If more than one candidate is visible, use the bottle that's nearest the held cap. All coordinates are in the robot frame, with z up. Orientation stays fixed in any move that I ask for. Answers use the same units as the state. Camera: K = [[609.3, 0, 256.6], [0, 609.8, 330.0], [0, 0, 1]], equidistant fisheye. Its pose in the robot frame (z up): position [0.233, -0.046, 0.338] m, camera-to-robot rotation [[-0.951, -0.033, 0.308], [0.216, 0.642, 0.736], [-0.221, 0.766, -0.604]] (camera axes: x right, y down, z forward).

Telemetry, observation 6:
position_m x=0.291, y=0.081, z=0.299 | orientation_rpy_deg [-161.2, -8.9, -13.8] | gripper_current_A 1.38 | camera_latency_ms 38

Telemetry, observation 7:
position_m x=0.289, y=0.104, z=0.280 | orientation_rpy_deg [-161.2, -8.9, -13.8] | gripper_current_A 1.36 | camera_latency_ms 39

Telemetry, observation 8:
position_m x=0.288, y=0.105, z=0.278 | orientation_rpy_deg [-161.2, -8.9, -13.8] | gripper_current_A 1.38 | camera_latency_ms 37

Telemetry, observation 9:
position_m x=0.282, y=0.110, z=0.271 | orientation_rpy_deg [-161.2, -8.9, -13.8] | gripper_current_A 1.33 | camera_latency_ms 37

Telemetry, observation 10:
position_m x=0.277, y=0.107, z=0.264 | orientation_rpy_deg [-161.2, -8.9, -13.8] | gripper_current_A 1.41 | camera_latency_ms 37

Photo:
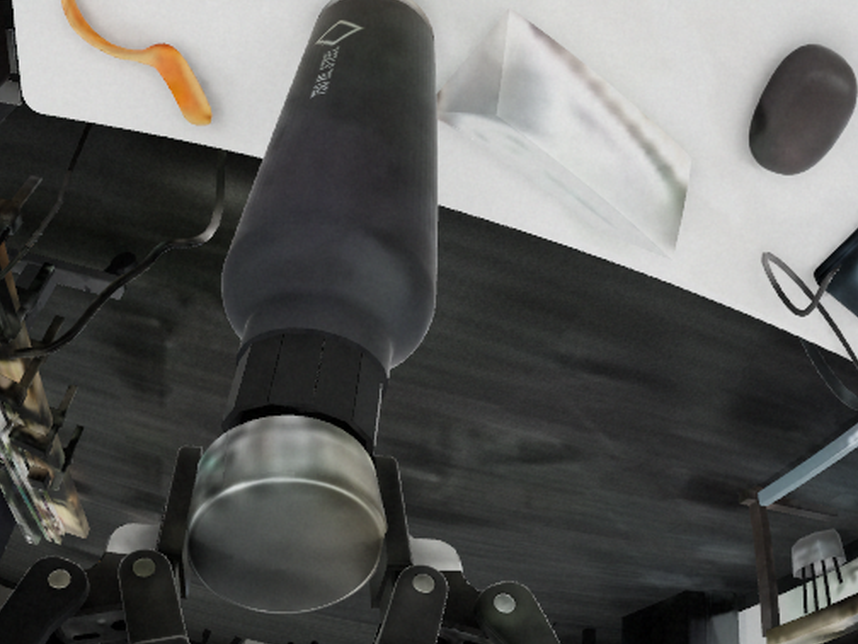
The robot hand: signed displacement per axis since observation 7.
x=-0.012, y=0.003, z=-0.016
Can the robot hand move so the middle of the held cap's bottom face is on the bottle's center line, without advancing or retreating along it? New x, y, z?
x=0.276, y=0.105, z=0.264
